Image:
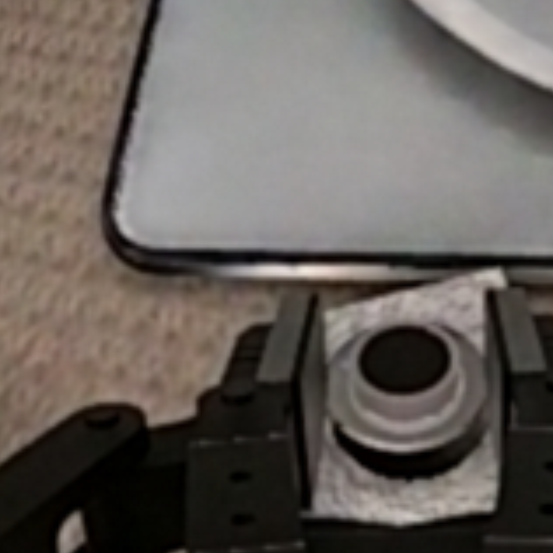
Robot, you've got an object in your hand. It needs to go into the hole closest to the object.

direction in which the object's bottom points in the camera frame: [0.02, 0.69, 0.72]
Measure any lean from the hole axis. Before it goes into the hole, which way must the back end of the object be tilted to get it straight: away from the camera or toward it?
The back end must be tilted 17° toward the camera.
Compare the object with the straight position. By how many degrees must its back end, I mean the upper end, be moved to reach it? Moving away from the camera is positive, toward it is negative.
-17°
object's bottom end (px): (407, 399)
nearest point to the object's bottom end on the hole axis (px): (409, 396)
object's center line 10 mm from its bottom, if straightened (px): (405, 376)
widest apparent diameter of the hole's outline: 166 px
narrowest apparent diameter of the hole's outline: 152 px
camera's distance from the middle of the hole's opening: 20.4 cm
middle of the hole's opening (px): (409, 402)
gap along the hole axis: 3.0 mm
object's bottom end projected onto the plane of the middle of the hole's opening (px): (408, 405)
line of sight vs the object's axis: 40 degrees
